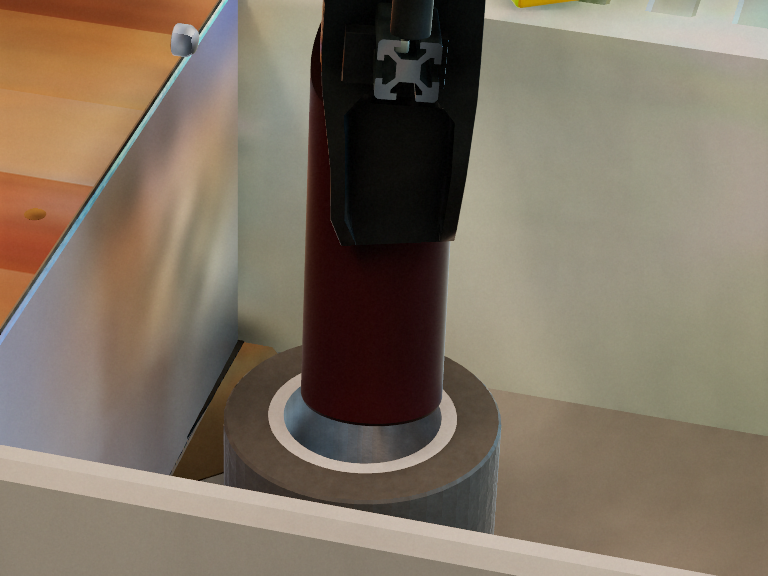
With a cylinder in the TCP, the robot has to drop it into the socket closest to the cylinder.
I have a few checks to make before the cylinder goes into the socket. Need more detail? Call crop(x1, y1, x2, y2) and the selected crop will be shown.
crop(220, 190, 600, 570)
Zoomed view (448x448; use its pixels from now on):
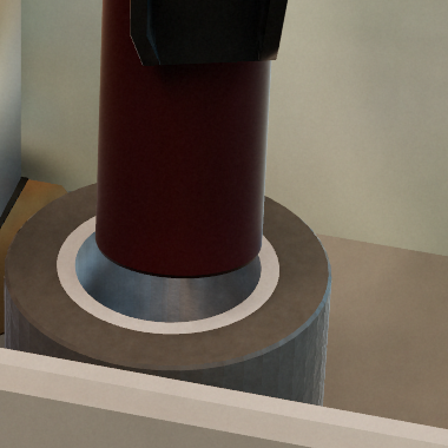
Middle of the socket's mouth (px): (168, 265)
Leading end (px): (178, 244)
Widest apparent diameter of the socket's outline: 186 px
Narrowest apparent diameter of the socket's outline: 111 px
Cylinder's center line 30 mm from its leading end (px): (185, 72)
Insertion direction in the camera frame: [-0.03, 0.83, 0.55]
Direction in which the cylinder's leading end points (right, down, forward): [-0.04, 0.92, 0.38]
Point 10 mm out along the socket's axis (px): (169, 216)
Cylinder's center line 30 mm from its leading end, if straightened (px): (183, 89)
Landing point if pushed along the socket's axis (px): (177, 278)
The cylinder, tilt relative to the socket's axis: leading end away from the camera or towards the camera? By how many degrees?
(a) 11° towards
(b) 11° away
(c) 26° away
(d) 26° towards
a
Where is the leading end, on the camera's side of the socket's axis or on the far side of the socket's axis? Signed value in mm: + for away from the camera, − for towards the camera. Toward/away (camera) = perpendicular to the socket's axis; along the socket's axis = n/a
-4
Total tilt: 11°
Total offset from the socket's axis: 4 mm
